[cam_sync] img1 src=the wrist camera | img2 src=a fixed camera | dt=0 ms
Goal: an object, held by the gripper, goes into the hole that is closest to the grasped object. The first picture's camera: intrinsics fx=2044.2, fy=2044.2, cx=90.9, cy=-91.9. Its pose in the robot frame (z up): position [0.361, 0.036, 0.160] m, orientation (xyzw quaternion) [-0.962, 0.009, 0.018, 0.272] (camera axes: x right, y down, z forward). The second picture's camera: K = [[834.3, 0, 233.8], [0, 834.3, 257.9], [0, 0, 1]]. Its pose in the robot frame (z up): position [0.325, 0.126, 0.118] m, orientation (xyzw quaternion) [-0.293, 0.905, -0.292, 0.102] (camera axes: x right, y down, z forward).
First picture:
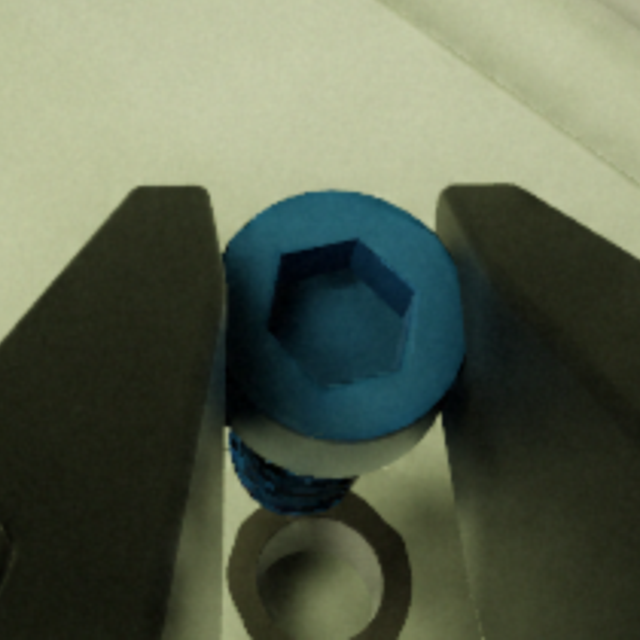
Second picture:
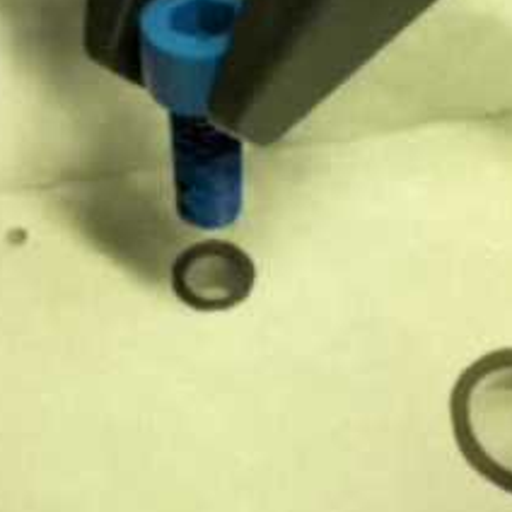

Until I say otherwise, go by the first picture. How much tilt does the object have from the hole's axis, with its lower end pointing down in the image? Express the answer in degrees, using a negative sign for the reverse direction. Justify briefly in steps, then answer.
Lower end at (295, 447)
20 mm back along its center line: (325, 356)
If it were straight, that would be at (312, 334)
The difference has a component of 21.7 px down in the image
At about 18.24 px/mm, that's 21.7 / 18.24 = 1.2 mm
Its rear end leans asin(1.2 / 20) = 3° that way, so its lower end points up in the image
Answer: -3
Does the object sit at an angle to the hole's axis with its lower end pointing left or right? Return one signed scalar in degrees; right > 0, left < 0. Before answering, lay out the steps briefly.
Lower end at (295, 447)
20 mm back along its center line: (325, 356)
If it were straight, that would be at (312, 334)
The difference has a component of 11.9 px right
At about 18.95 px/mm, that's 11.9 / 18.95 = 0.6 mm
Its rear end leans asin(0.6 / 20) = 2° that way, so its lower end points left
Answer: -2
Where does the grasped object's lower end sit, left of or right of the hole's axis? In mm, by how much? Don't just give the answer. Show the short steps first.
Lower end at (295, 447), hole at (319, 578)
Gap along the axis ≈ 20.6 mm
Pushed straight in, it lands at (282, 535)
Its miss has a component of 35.4 px left
Scale that way ≈ 14.42 px/mm
Offset = 35.4 / 14.42 = 2.5 mm
Answer: 2.5 mm left
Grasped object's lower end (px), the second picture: (209, 207)
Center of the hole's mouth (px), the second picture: (213, 274)
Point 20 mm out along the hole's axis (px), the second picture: (208, 187)
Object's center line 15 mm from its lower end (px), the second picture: (205, 116)
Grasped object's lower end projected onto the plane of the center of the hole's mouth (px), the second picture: (214, 296)
